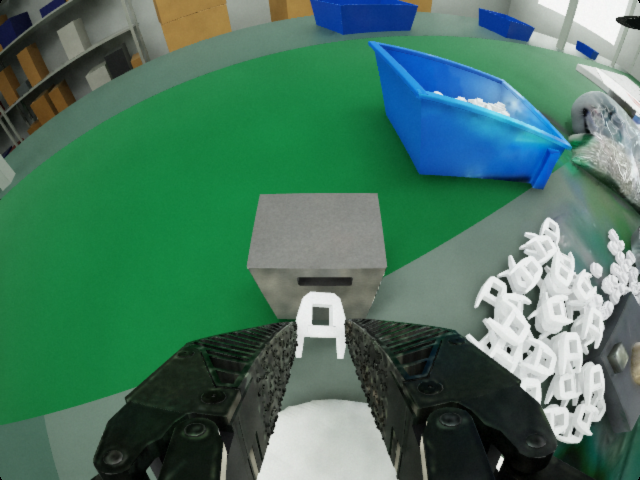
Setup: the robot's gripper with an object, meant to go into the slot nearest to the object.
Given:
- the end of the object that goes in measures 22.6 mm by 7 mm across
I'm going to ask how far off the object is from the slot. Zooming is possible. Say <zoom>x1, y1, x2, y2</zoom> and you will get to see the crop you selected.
<zoom>240, 260, 370, 390</zoom>
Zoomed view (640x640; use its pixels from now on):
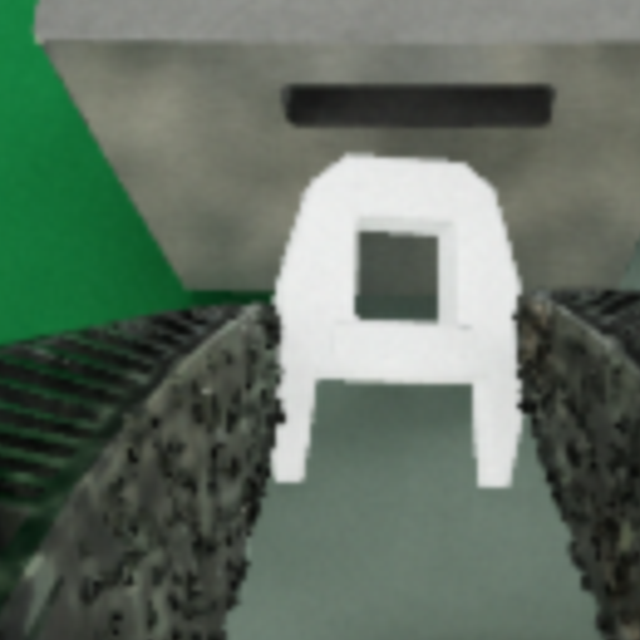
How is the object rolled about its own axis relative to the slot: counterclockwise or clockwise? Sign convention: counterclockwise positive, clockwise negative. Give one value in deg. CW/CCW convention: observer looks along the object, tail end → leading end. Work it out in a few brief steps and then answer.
Across its leading end, its midline runs from (323,160) to (474,170)
Matched to the slot, that would run from (322,165) to (477,166)
So it's rolled about 15° clockwise
=> -15
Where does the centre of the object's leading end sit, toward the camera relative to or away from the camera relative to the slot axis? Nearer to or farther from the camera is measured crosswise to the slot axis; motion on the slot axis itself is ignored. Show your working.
Leading end at (399,166), slot at (417,107)
Gap along the axis ≈ 4.5 mm
Pushed straight in, it lands at (400,122)
Its miss has a component of 16.0 px away from the camera
Scale that way ≈ 4.24 px/mm
Offset = 16.0 / 4.24 = 3.8 mm
=> Away
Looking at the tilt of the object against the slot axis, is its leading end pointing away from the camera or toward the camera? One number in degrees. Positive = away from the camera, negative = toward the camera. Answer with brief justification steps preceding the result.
If it were straight, the object would be seen about 68° from end-on
It's seen about 76° from end-on
Its tail end leans 76 - 68 = 8° away from the camera, so its leading end points toward the camera
=> -8
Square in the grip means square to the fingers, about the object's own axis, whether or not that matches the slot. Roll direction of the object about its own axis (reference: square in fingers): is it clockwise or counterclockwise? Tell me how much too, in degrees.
Clockwise, 14 deg
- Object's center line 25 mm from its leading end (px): (396,431)
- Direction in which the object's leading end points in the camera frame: [0.01, -0.90, 0.43]
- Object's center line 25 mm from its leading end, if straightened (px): (394,427)
